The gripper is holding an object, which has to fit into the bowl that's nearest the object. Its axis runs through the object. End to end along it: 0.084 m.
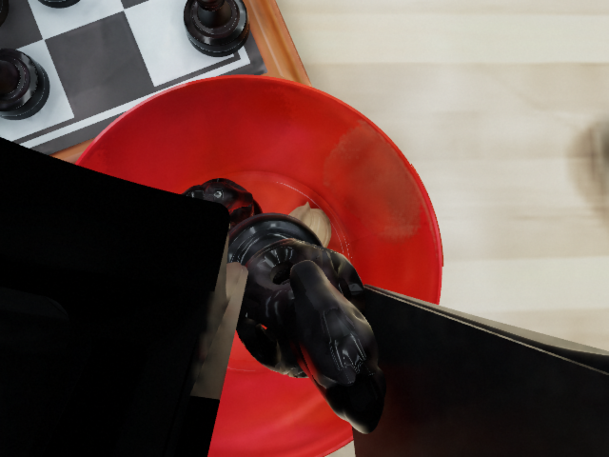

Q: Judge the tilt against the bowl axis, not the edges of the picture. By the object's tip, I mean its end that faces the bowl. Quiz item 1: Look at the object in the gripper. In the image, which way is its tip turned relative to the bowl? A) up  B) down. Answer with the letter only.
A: A

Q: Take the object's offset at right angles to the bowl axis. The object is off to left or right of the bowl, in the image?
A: Right

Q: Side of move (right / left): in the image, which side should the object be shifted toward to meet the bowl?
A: Left

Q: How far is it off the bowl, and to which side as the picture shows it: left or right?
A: 8.8 mm to the right

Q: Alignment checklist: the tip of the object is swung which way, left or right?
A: left

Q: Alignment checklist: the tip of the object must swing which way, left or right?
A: right
